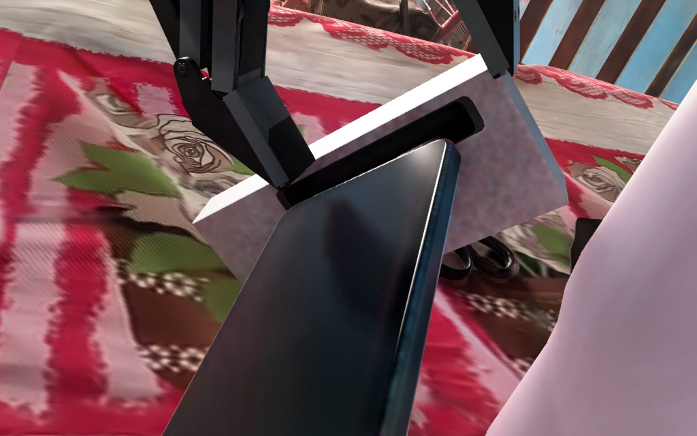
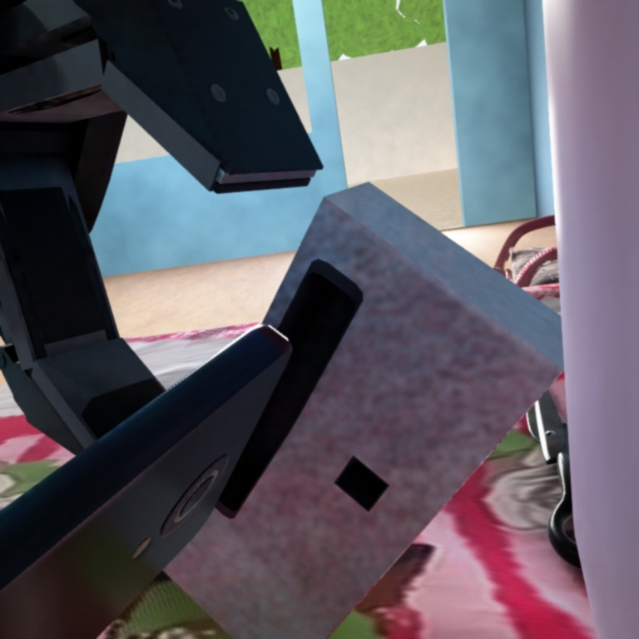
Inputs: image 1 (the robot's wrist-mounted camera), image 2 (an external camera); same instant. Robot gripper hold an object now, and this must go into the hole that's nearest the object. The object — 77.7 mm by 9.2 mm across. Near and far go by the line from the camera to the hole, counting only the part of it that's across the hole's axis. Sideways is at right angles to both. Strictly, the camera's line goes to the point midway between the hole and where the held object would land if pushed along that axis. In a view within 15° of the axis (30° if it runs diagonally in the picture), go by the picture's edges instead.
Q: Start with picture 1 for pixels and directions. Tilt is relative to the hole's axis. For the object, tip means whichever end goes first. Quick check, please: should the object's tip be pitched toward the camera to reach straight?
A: No
